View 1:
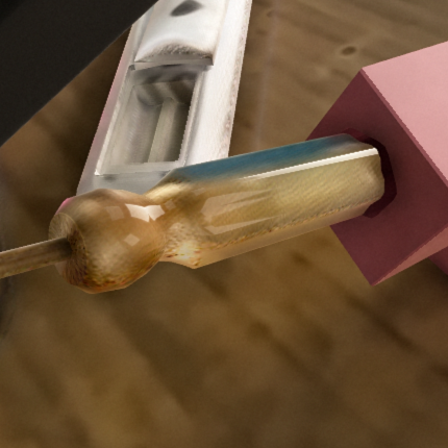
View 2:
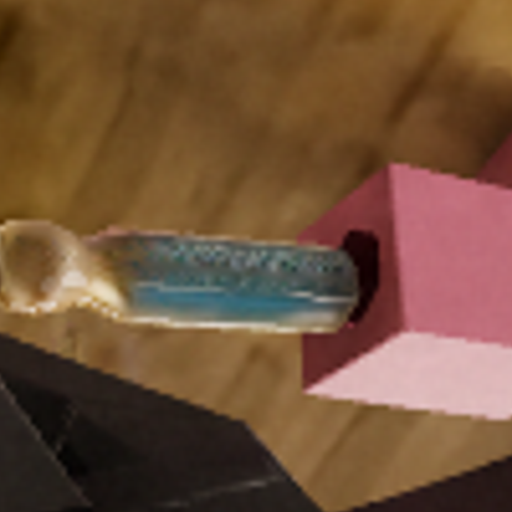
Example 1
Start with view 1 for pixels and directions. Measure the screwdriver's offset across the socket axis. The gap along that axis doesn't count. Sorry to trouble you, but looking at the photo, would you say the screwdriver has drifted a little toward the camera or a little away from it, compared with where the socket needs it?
toward
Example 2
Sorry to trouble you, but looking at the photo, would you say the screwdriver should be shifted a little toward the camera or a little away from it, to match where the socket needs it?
away
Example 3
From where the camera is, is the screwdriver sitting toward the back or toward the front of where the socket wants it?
front
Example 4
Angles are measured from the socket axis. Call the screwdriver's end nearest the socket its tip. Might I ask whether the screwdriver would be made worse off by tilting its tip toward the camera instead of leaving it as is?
No
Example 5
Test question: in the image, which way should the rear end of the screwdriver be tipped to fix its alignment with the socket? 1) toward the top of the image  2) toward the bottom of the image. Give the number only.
2
